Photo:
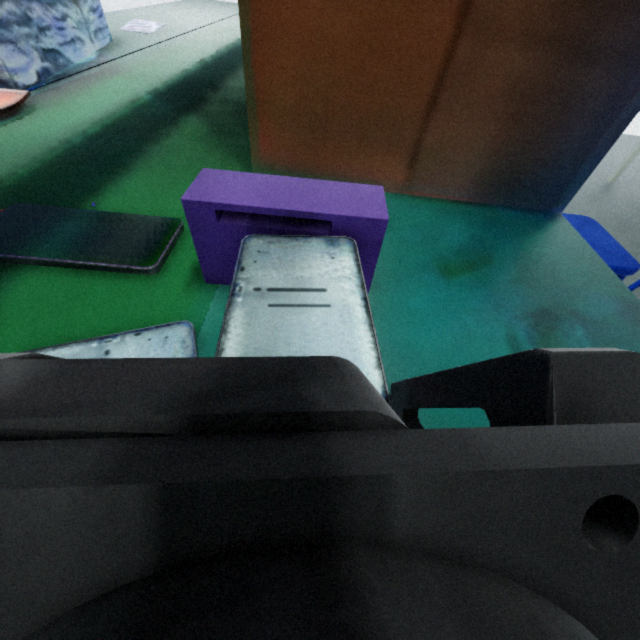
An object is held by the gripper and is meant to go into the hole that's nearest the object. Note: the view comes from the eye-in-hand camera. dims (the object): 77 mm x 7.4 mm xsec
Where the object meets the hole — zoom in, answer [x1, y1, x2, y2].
[160, 150, 430, 420]
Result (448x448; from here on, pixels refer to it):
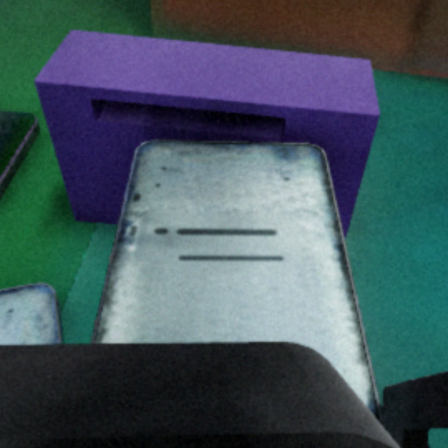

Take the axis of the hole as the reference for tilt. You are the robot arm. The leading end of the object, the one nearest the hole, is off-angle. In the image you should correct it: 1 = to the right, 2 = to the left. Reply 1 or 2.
1

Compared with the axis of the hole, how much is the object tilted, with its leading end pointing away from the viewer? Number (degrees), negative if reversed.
2

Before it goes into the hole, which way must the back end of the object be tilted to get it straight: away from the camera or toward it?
The back end must be tilted 2° away from the camera.

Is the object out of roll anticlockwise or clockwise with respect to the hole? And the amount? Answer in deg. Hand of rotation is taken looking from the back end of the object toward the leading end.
1 degree anticlockwise

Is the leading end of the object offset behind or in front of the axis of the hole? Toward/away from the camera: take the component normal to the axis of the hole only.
Behind

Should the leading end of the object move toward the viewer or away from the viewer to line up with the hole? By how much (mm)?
3.5 mm toward

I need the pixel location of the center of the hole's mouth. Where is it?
(189, 119)

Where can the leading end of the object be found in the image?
(231, 148)

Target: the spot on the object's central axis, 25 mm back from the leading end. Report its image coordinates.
(231, 185)

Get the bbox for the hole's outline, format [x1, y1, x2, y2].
[90, 98, 285, 139]

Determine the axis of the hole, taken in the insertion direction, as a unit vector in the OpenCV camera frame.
[0.06, -0.76, 0.65]

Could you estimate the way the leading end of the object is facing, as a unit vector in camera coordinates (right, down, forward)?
[-0.04, -0.75, 0.66]

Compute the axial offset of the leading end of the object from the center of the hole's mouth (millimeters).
7.0

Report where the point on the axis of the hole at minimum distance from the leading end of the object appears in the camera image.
(186, 128)

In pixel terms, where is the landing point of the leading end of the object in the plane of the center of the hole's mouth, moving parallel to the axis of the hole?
(233, 139)

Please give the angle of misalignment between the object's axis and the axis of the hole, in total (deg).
6
